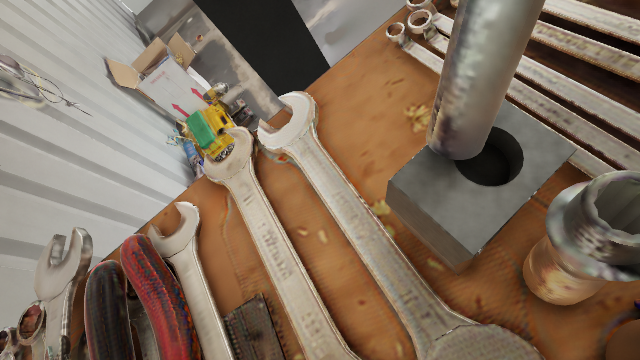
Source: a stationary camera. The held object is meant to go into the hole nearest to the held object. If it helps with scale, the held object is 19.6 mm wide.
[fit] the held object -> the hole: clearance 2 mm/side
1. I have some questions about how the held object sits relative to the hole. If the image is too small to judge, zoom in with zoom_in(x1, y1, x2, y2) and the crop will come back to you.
zoom_in(320, 0, 640, 320)
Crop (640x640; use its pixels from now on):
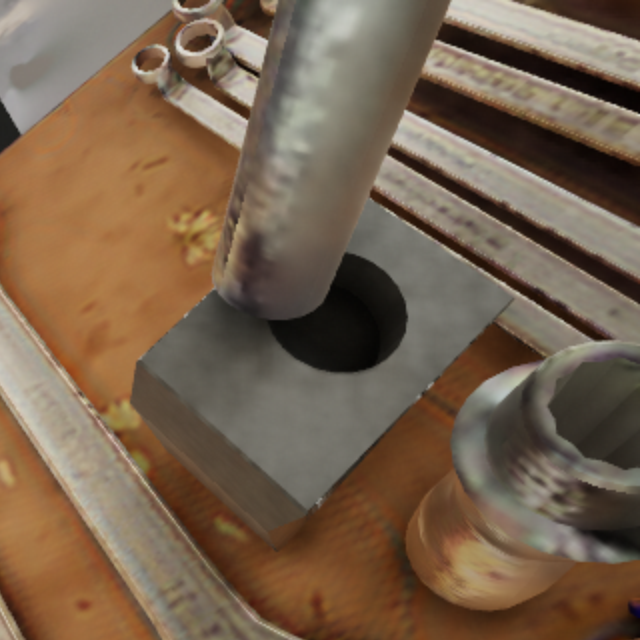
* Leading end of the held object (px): [268, 278]
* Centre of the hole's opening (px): [335, 309]
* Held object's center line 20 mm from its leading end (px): [299, 186]
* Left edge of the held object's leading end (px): [211, 279]
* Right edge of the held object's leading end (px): [326, 276]
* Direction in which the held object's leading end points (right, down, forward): [0.08, 0.61, 0.79]
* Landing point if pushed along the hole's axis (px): [264, 286]
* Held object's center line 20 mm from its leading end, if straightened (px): [300, 218]

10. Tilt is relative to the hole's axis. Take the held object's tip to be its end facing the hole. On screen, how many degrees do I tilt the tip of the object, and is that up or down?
18°, up

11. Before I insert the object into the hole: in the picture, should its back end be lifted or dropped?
Dropped

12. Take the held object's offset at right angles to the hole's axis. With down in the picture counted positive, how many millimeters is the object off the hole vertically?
-5 mm

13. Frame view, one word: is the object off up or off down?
up

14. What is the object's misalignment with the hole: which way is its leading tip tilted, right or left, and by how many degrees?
Left, 3 degrees

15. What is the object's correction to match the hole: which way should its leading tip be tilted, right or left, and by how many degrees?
Right, 3 degrees
